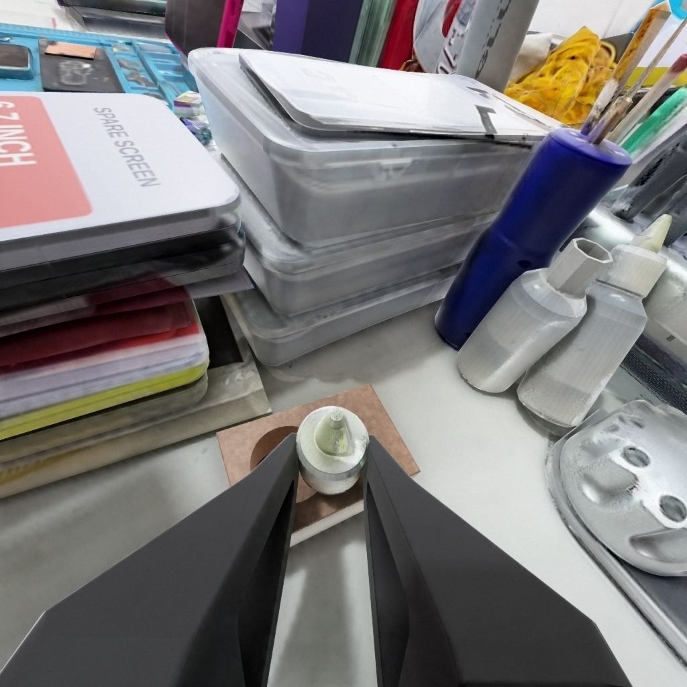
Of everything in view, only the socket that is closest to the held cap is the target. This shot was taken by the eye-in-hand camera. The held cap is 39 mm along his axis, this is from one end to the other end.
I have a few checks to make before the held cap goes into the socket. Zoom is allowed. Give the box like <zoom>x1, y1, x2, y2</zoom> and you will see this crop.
<zoom>170, 350, 430, 610</zoom>
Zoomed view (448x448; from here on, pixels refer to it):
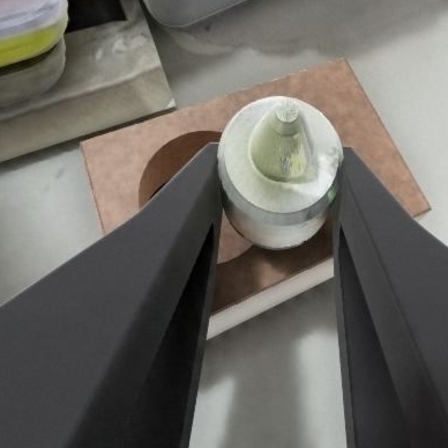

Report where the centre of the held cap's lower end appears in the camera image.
[275, 190]

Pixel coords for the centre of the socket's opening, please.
[206, 193]

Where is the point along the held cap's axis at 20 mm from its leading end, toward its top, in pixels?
[278, 154]

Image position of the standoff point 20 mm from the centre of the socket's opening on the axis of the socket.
[214, 154]

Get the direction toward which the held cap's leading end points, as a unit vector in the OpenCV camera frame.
[-0.06, 0.59, 0.80]

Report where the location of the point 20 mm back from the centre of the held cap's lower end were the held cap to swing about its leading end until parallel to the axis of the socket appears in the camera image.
[294, 149]

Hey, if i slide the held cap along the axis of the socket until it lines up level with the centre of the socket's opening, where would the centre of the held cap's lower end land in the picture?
[270, 202]

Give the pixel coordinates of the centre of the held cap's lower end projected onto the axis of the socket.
[209, 180]

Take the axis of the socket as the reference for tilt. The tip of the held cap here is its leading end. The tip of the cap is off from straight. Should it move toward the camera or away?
toward
